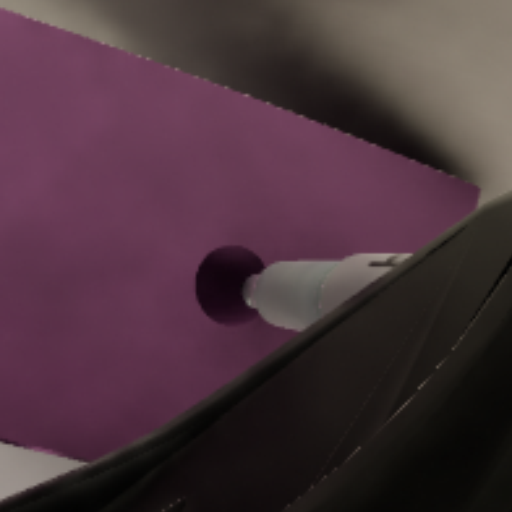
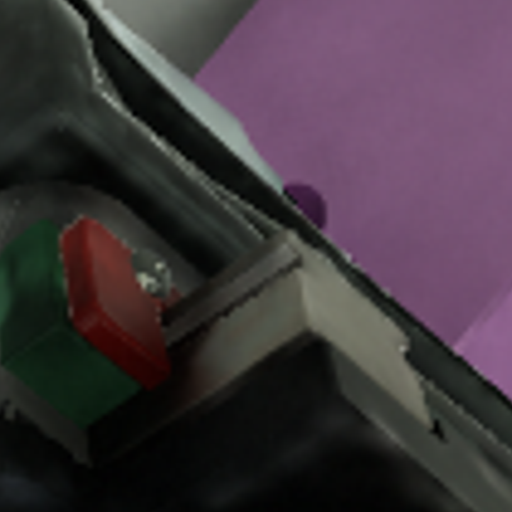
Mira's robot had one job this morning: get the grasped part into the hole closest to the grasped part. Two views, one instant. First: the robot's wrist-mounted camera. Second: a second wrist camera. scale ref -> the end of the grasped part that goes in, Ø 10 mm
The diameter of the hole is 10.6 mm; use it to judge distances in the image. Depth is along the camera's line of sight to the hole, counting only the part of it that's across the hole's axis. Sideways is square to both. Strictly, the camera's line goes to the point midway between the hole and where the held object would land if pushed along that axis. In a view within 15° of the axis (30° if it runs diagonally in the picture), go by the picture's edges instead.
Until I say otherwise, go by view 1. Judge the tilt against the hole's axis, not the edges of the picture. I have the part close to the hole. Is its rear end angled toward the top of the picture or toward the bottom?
Bottom

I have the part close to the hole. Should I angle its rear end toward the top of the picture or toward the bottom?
Top

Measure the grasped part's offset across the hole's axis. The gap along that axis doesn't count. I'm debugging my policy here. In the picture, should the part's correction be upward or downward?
Upward

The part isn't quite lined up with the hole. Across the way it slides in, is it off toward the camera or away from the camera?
away

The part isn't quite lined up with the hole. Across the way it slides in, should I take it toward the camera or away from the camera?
toward

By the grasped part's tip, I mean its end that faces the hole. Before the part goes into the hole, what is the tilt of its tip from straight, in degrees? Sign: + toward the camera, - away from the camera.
-4°

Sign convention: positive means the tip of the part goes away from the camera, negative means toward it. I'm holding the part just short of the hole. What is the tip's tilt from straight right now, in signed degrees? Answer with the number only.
4
